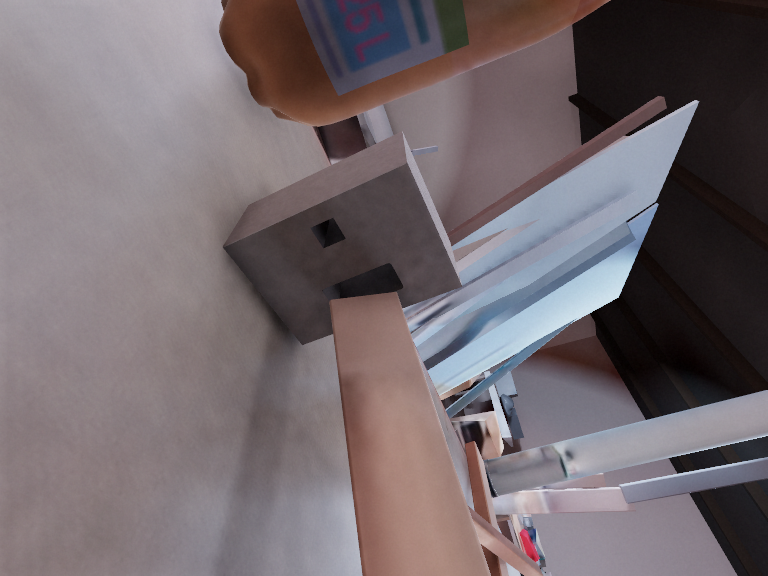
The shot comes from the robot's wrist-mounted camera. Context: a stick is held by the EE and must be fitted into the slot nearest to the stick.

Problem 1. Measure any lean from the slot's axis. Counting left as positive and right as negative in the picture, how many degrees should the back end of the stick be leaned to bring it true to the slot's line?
10°
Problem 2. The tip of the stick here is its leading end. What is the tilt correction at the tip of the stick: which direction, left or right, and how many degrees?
Right, 10°
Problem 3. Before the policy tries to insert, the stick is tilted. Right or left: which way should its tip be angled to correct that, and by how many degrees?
Right, 10 degrees
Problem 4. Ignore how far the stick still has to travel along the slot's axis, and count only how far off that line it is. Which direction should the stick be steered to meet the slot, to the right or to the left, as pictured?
It should be steered to the left.
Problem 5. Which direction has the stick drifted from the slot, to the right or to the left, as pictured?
It has drifted to the right.
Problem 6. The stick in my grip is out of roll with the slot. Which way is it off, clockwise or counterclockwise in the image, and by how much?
Clockwise, by 24°.
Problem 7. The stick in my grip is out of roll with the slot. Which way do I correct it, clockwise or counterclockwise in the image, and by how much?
Counterclockwise, by 24°.
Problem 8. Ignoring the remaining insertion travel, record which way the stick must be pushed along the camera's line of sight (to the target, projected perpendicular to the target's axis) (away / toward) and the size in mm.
Toward, 5.0 mm
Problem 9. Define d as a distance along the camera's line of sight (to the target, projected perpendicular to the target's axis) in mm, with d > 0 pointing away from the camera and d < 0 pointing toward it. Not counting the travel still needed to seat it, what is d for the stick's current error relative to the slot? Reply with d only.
5.0
